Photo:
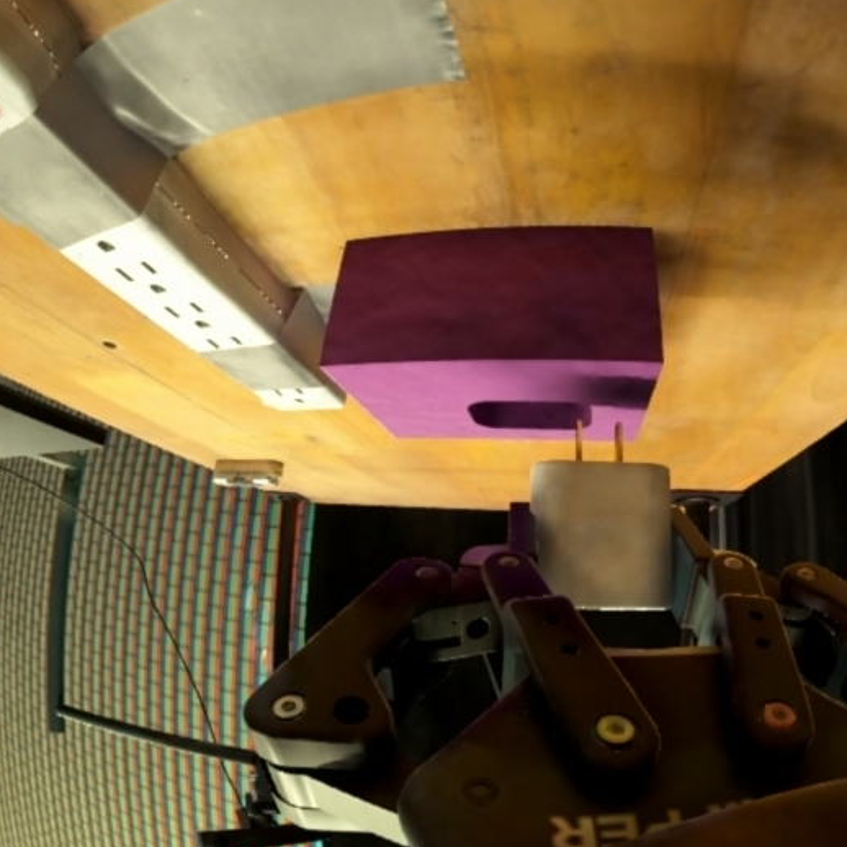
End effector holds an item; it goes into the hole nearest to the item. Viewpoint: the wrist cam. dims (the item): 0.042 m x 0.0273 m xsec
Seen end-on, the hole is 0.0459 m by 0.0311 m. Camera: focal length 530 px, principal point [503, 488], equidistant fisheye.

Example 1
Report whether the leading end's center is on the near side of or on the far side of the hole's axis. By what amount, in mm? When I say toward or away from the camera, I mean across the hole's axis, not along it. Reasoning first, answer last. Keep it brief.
Leading end at [598, 422], hole at [530, 416]
Gap along the axis ≈ 11.3 mm
Pushed straight in, it lands at [598, 389]
Its miss has a component of 28.7 px to the near side
Scale that way ≈ 1.03 px/mm
Offset = 28.7 / 1.03 = 27.9 mm
Answer: 27.9 mm to the near side

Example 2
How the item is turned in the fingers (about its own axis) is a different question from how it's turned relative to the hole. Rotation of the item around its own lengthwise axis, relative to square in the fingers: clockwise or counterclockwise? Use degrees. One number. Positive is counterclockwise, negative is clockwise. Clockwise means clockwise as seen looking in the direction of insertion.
+3

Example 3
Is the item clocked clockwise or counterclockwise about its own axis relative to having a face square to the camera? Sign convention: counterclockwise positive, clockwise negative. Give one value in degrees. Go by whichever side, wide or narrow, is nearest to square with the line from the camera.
-7

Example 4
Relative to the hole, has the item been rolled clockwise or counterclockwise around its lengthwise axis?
clockwise
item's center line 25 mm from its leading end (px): [598, 500]
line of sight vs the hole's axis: 70°
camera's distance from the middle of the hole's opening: 19.8 cm
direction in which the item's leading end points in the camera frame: [0.04, -0.98, 0.20]
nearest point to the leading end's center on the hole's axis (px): [529, 445]
